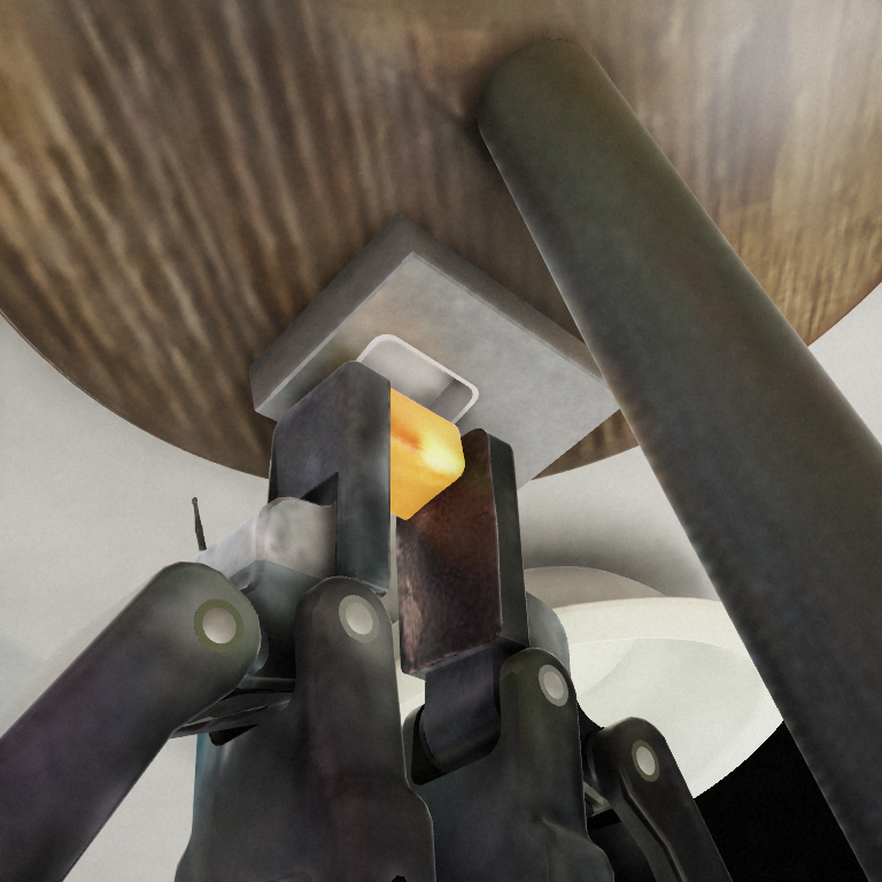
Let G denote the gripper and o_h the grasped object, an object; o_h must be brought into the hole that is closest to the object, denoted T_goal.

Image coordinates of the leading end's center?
(389, 425)
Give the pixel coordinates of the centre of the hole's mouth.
(402, 399)
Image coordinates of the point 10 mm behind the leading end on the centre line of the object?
(399, 471)
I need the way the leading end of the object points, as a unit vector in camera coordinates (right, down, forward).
[-0.19, -0.75, 0.63]
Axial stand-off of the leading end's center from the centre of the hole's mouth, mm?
2.9 mm
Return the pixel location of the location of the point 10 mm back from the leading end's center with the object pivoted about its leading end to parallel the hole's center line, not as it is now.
(402, 469)
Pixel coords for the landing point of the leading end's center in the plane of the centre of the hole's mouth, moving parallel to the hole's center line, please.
(386, 413)
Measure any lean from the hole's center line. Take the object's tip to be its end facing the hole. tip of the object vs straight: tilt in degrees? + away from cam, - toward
-1.7°
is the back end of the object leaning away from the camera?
yes
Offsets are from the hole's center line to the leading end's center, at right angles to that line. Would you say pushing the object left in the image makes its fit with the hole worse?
Yes
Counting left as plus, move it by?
-3.3 mm
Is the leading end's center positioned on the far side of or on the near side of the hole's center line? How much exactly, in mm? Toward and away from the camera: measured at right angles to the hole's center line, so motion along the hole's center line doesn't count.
2.2 mm to the far side
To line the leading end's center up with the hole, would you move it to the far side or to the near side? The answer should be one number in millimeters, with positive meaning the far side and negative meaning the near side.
-2.2
